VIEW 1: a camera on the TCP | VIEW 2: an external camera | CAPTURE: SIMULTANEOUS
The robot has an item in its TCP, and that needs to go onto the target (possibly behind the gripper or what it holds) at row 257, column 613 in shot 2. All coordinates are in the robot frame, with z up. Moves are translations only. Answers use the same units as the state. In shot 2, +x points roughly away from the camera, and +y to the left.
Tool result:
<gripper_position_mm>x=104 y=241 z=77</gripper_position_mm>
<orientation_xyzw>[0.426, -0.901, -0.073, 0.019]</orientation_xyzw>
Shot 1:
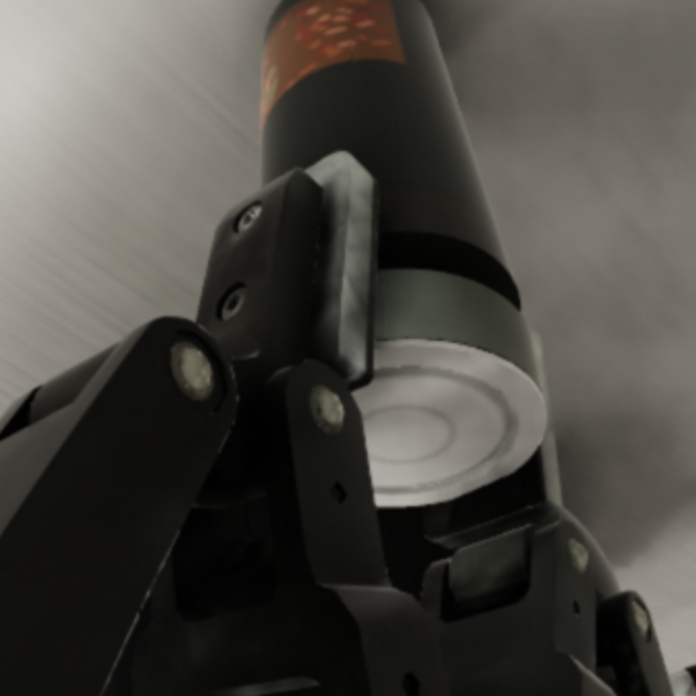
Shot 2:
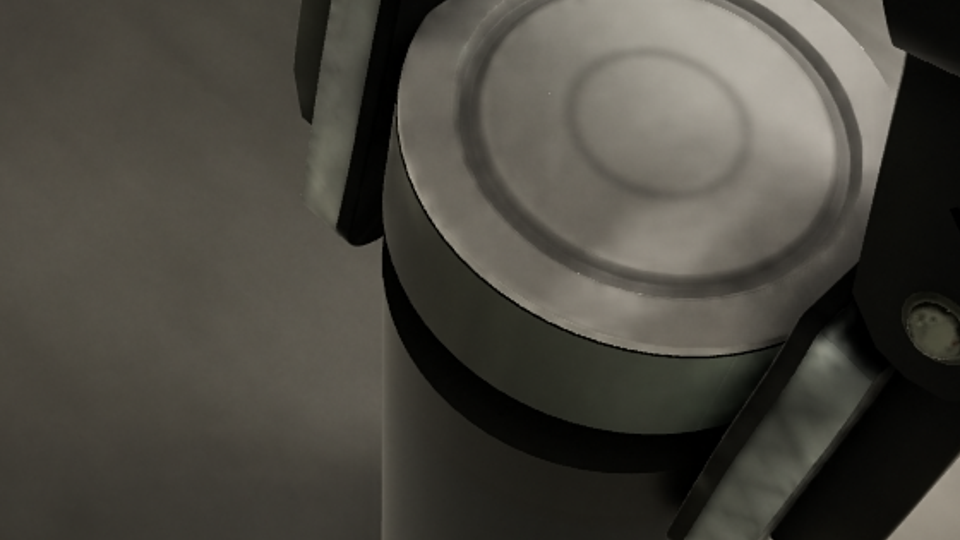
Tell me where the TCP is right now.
x=104 y=241 z=77
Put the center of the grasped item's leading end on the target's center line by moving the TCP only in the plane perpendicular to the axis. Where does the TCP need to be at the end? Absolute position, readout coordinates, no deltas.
x=104 y=241 z=77
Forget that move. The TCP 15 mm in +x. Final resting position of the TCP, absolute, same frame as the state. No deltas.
x=119 y=241 z=77
